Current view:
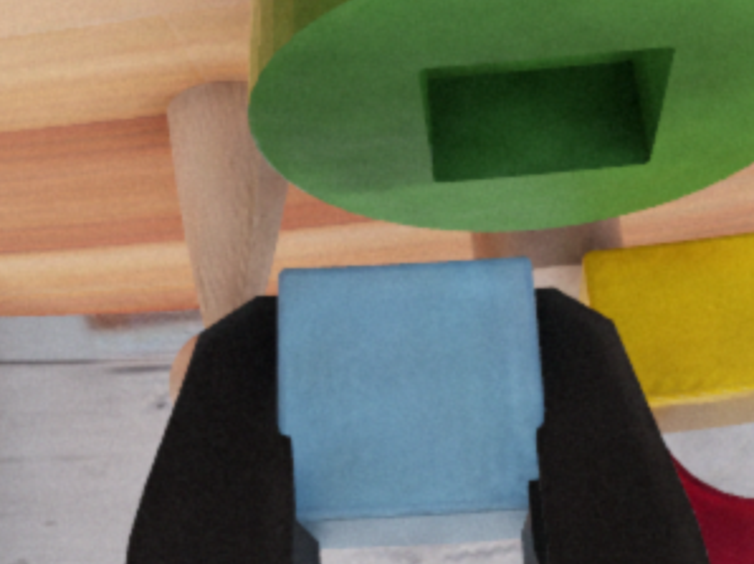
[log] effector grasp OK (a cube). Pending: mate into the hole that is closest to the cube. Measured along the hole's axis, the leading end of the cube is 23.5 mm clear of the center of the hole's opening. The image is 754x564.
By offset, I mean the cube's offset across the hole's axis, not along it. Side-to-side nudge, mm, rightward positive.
19.1 mm

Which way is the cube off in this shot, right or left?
It's off to the left.

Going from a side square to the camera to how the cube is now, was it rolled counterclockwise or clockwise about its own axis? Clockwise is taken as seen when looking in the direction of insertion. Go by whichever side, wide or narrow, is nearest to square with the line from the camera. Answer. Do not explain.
Counterclockwise

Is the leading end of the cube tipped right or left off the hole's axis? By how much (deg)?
1° right

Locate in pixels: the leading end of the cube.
(410, 303)

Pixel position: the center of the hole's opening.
(544, 121)

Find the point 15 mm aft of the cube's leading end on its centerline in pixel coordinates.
(415, 420)

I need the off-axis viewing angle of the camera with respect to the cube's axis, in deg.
71

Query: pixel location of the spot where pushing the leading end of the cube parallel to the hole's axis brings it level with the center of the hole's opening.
(400, 135)

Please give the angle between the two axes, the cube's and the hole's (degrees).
1
